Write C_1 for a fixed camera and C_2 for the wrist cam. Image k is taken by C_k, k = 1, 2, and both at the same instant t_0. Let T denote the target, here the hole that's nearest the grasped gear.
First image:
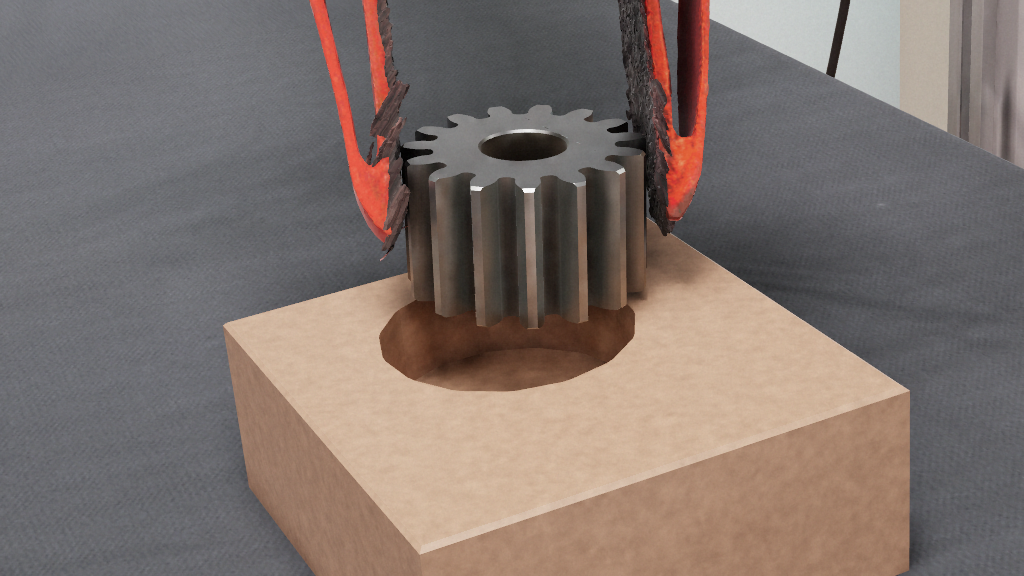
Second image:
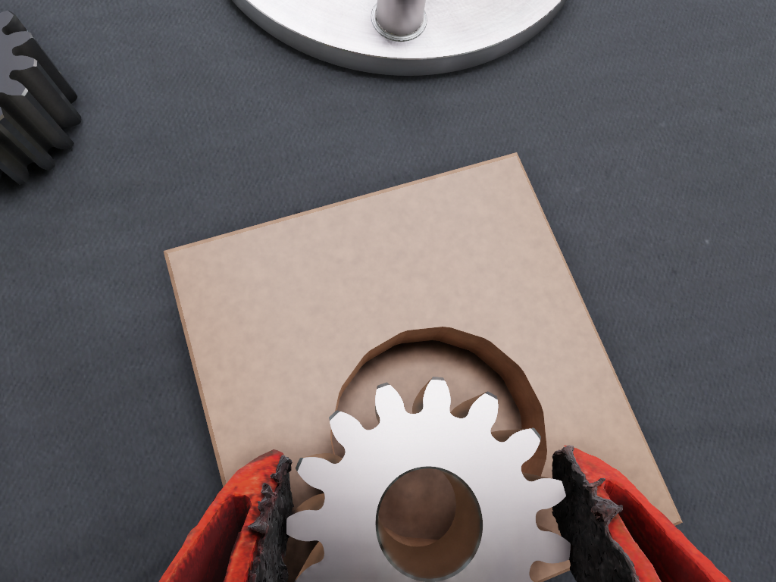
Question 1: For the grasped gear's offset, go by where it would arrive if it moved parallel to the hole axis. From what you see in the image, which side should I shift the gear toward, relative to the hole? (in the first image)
The left
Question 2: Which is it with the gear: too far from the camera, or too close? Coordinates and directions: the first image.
Too far from the camera, 13.4 mm.
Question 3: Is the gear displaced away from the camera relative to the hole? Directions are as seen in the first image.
Yes
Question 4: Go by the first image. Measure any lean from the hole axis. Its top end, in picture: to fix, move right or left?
left
